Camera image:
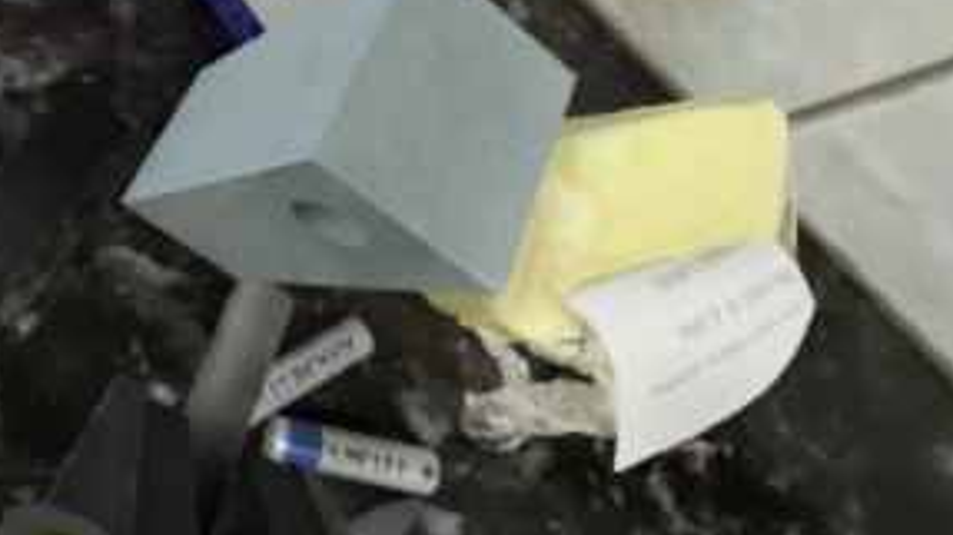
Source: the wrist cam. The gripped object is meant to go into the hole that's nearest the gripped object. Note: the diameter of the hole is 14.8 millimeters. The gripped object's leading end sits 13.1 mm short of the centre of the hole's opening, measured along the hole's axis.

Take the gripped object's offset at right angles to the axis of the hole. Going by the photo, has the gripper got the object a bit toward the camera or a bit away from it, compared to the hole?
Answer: A bit away from the camera, 7.0 mm.
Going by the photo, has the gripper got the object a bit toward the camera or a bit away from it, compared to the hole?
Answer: A bit away from the camera, 7.0 mm.
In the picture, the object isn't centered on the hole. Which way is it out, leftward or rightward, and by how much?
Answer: Leftward, 5.1 mm
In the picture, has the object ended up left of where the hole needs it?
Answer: Yes
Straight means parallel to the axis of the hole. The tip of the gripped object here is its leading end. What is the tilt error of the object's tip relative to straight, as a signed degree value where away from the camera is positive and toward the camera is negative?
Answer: +9°
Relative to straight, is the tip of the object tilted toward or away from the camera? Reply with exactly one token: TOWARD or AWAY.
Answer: AWAY
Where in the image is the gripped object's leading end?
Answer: [266, 288]
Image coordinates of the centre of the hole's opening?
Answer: [330, 224]
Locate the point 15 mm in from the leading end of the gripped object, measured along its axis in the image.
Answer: [233, 373]
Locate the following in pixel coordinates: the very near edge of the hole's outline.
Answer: [337, 212]
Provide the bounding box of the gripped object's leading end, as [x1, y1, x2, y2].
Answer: [238, 273, 294, 304]
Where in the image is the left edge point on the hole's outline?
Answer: [290, 204]
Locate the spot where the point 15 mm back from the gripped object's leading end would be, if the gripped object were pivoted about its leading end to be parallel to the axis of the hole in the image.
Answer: [225, 372]
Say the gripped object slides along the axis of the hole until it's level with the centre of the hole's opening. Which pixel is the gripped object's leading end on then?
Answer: [298, 222]
